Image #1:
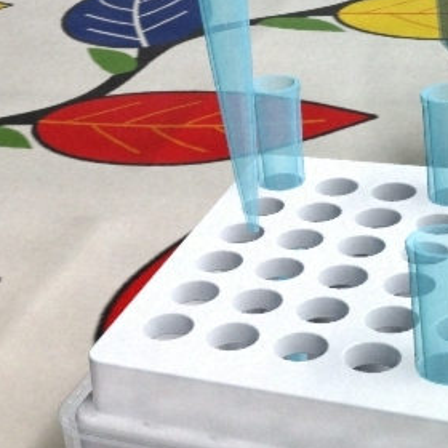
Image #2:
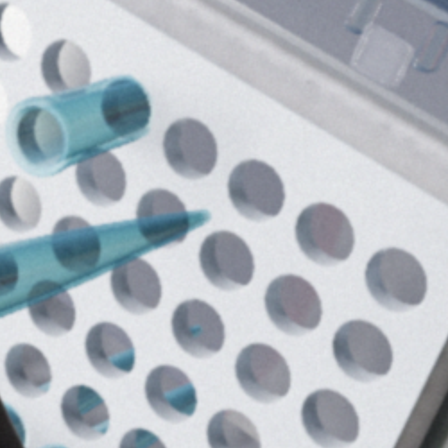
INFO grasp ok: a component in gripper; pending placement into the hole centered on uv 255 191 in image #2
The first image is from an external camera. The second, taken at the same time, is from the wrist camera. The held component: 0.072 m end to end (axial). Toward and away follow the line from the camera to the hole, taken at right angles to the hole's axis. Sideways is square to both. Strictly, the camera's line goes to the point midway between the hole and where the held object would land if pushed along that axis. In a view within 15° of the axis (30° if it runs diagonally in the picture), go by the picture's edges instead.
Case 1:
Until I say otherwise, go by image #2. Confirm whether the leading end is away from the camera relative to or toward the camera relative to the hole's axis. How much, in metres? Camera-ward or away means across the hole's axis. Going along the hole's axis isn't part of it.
Toward, 0.0057 m

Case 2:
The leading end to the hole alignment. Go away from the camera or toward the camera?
Away

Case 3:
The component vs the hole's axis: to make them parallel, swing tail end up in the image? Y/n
No

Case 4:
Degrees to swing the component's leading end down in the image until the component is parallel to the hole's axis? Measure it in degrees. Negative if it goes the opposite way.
-3

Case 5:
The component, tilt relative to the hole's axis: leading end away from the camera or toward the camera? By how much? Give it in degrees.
Away, 4°

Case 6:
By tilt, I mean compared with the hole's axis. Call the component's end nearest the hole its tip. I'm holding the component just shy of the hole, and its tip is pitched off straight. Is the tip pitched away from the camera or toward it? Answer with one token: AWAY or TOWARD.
AWAY

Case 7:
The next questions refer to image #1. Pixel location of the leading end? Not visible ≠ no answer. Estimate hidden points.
(253, 229)

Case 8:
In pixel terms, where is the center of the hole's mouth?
(299, 345)

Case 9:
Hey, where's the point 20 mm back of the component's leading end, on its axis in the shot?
(236, 98)

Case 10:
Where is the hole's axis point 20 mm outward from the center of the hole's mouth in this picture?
(290, 221)

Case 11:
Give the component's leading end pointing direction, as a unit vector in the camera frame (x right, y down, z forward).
[0.17, 0.89, 0.42]

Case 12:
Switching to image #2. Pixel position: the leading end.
(205, 215)

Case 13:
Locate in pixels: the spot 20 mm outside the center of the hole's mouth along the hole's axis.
(168, 227)

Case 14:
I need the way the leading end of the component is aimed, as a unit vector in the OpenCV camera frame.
[0.56, -0.12, 0.82]

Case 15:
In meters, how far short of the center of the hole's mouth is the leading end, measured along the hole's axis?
0.0203 m

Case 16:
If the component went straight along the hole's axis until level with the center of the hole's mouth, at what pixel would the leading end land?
(293, 179)

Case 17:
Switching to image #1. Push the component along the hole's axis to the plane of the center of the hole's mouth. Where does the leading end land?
(264, 356)
